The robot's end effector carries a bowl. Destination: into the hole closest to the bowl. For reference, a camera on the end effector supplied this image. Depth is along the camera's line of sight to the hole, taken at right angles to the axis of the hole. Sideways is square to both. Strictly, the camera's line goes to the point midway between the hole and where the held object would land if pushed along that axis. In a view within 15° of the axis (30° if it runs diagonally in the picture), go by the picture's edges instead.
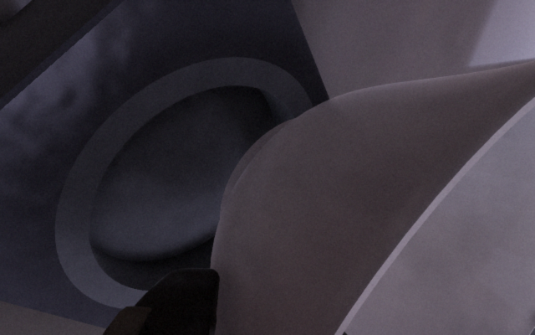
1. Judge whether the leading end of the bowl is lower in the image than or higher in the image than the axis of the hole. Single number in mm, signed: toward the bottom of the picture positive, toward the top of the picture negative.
-19.8
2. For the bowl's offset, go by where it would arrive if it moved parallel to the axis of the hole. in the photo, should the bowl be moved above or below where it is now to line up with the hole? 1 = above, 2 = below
2
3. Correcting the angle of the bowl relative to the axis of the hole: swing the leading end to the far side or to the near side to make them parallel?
near side
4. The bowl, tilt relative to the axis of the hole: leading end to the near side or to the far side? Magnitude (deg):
far side, 7 deg
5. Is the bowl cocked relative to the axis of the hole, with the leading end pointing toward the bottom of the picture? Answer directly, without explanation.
yes
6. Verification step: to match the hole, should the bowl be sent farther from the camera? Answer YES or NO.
NO
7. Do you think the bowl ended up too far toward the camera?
No
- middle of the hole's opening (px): (211, 197)
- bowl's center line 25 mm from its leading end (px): (343, 232)
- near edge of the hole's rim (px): (132, 135)
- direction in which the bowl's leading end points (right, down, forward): [-0.58, -0.42, 0.70]
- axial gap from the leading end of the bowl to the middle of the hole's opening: 18.7 mm
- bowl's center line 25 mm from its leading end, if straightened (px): (344, 238)
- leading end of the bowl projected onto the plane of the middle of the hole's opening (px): (258, 165)
